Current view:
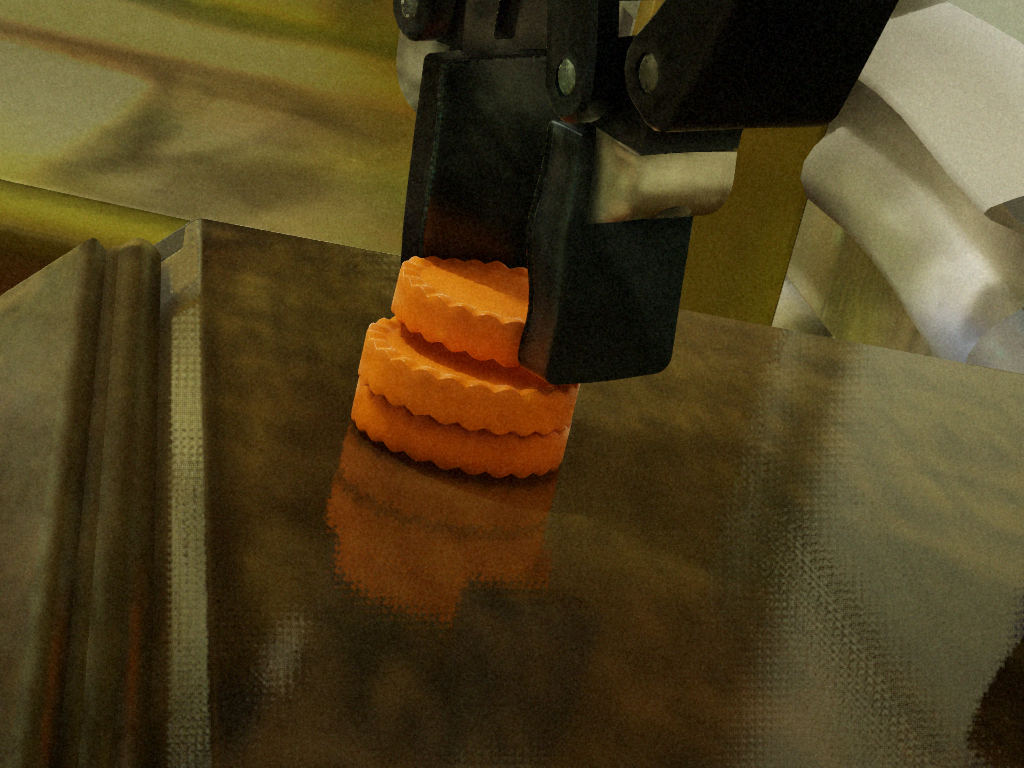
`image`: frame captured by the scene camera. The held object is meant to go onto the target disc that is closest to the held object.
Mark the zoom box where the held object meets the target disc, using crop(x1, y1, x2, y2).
crop(230, 70, 710, 550)
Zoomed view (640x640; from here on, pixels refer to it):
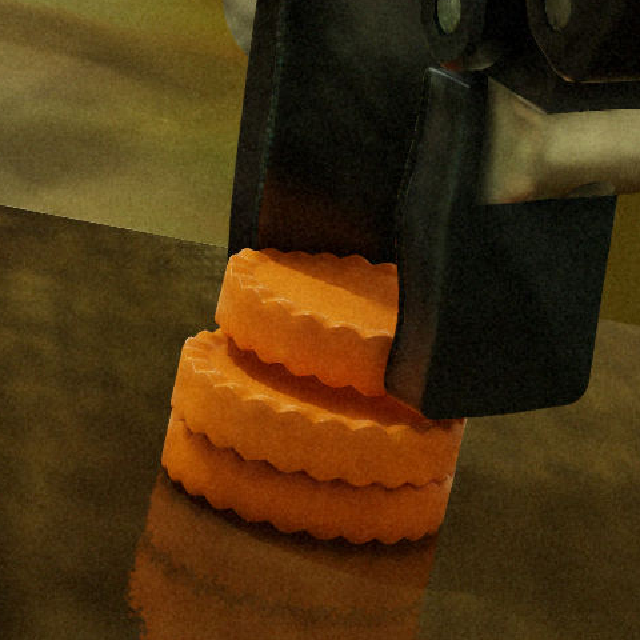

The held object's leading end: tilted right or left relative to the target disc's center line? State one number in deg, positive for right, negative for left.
-1

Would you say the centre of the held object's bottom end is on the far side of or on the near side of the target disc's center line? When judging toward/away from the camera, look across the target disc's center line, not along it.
far side

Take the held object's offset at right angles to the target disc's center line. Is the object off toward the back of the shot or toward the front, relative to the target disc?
Toward the back

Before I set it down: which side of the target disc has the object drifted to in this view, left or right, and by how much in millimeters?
Right, 2 millimeters

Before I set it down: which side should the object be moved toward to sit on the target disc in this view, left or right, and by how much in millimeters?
Left, 2 millimeters
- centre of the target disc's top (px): [326, 375]
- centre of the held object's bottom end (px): [354, 352]
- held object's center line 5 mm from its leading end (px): [365, 310]
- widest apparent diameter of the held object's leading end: 288 px
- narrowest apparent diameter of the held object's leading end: 77 px
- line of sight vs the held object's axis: 75 degrees
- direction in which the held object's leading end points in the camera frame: [-0.24, 0.93, 0.28]
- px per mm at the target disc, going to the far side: 2.5
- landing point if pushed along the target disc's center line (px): [351, 365]
